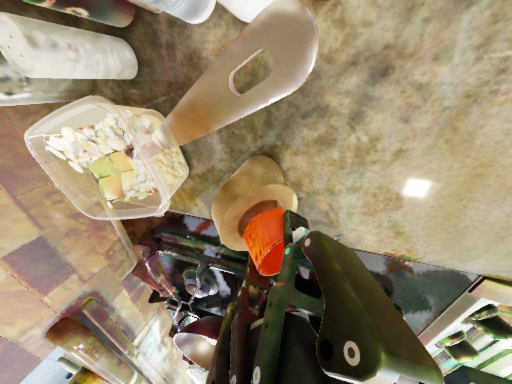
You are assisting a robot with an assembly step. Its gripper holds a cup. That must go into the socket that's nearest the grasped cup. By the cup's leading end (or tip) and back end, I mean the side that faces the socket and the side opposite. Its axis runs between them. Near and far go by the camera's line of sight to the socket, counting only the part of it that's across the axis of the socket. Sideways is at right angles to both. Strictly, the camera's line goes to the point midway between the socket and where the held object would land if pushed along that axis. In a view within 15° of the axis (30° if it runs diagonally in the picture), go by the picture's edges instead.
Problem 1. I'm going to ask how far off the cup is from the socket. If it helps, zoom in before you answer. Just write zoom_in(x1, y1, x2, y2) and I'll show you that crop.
zoom_in(200, 170, 300, 270)
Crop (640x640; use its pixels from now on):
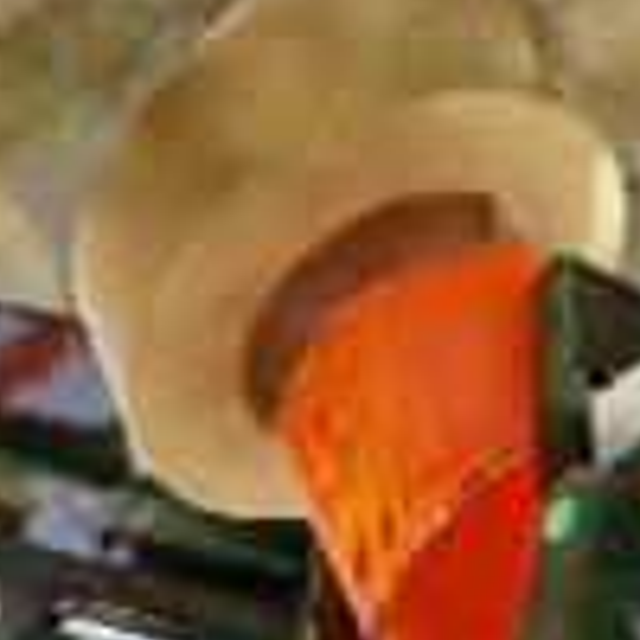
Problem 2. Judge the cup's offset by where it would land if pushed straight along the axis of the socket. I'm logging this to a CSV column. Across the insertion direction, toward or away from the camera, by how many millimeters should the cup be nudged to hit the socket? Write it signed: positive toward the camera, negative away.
3
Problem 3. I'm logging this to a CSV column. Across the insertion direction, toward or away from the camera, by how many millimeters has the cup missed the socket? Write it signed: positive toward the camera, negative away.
-3
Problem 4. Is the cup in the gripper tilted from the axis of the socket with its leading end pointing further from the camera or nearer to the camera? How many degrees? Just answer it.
1° nearer
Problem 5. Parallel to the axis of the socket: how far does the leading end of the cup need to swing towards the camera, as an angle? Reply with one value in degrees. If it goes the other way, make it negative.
-1
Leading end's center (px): [422, 368]
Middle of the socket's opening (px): [397, 326]
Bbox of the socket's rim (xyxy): [240, 189, 540, 448]
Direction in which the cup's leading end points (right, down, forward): [-0.45, -0.55, 0.70]
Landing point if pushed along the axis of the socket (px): [401, 338]
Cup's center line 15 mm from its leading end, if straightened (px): [471, 439]
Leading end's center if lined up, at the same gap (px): [417, 355]
